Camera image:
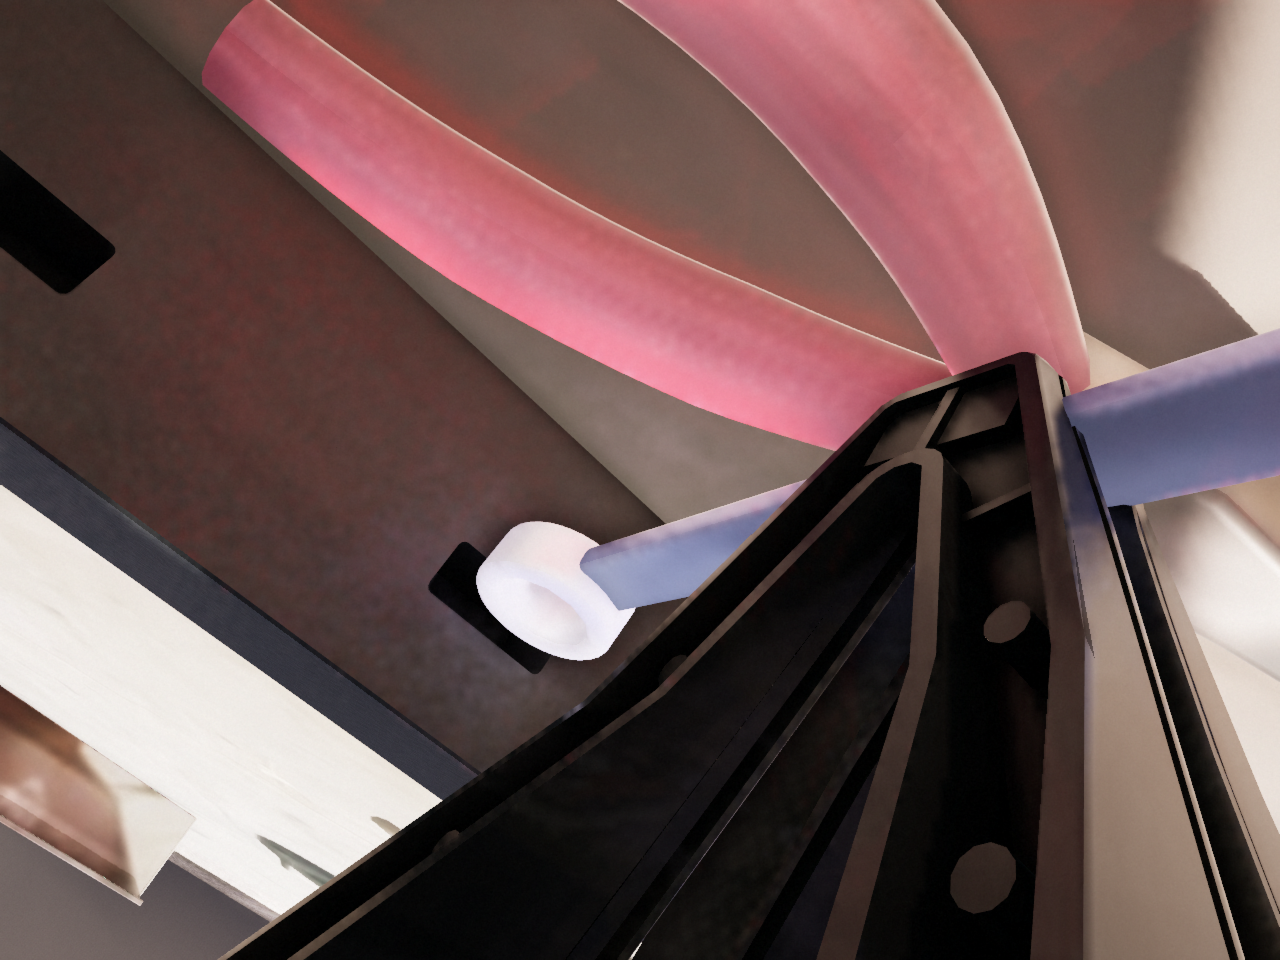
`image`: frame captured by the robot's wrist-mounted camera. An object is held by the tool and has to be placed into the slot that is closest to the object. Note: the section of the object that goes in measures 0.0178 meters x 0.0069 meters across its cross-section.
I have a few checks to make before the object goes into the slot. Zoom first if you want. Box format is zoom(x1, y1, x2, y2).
zoom(310, 420, 740, 850)
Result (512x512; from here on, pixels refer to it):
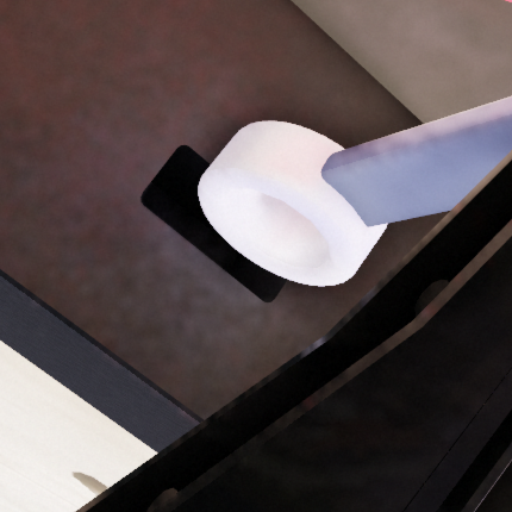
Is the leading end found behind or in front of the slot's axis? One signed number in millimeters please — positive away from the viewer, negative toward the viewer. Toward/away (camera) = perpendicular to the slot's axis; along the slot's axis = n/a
0.1
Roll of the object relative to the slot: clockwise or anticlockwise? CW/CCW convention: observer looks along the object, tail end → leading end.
Clockwise
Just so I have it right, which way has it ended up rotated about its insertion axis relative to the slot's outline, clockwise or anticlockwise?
Clockwise
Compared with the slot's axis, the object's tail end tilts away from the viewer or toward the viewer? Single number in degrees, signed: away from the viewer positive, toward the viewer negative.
4
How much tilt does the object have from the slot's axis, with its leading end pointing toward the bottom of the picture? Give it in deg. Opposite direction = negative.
4
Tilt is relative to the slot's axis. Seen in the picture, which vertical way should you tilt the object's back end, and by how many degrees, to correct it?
Down, 4°
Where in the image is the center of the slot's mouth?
[226, 224]
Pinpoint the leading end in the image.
[244, 219]
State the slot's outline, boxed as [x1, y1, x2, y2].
[138, 139, 308, 308]
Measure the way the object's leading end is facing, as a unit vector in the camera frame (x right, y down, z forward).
[-0.62, 0.23, 0.75]
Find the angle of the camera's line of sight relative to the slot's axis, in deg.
28°
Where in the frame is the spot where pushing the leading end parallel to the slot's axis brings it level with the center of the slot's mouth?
[226, 221]
